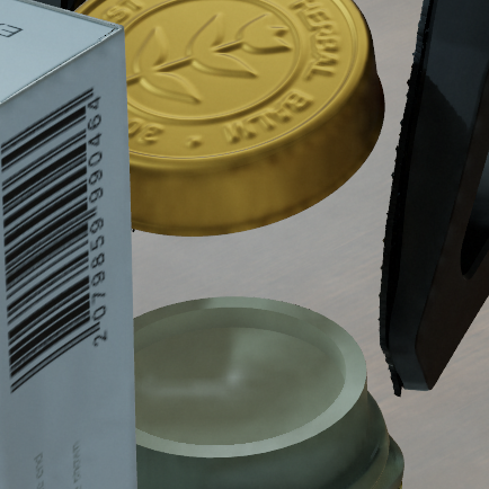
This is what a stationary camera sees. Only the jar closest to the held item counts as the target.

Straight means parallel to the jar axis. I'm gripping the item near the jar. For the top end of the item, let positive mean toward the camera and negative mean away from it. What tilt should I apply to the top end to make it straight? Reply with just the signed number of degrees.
-11

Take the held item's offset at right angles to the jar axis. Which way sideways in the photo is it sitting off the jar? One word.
right

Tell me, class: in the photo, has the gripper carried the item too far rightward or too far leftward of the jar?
It has carried it too far rightward.

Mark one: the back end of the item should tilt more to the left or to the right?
right

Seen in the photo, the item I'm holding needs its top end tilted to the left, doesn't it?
No

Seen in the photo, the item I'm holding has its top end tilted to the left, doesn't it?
Yes
